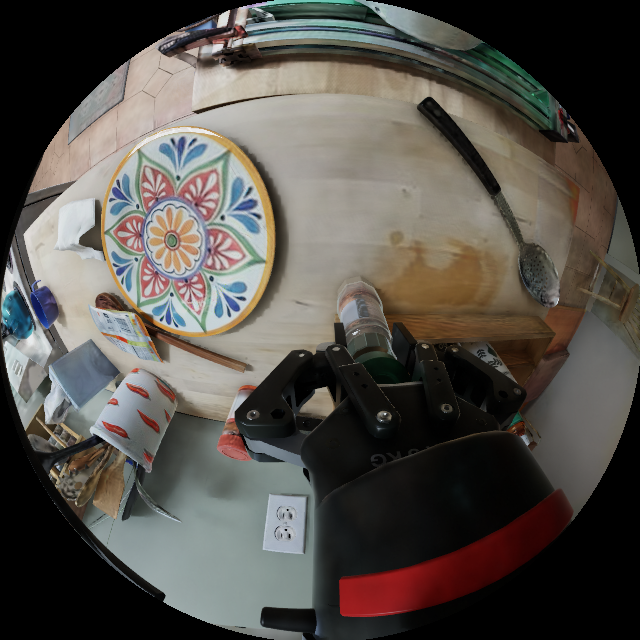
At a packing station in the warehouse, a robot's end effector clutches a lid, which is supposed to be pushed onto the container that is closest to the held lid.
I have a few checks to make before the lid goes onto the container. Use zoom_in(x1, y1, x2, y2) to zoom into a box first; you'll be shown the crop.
zoom_in(310, 320, 410, 420)
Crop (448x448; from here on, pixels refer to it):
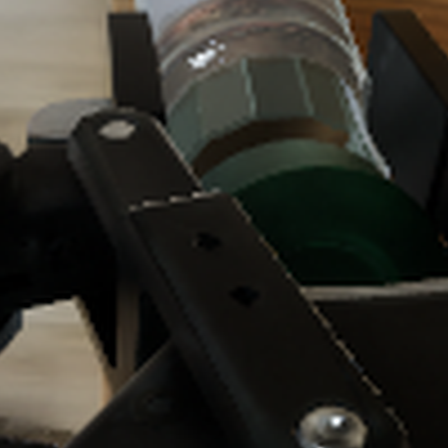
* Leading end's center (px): x=287, y=266
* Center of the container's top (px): x=274, y=191
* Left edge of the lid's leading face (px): x=158, y=298
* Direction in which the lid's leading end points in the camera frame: [0.04, -0.13, 0.99]
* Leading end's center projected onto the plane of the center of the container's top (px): x=273, y=191
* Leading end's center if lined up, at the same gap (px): x=288, y=266
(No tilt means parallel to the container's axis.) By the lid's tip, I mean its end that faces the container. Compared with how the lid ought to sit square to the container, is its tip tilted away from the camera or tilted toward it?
Away from the camera
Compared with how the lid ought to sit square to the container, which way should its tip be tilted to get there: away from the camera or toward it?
Toward it
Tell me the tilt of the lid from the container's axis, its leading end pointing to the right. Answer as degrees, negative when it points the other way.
-7
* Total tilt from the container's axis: 26 degrees
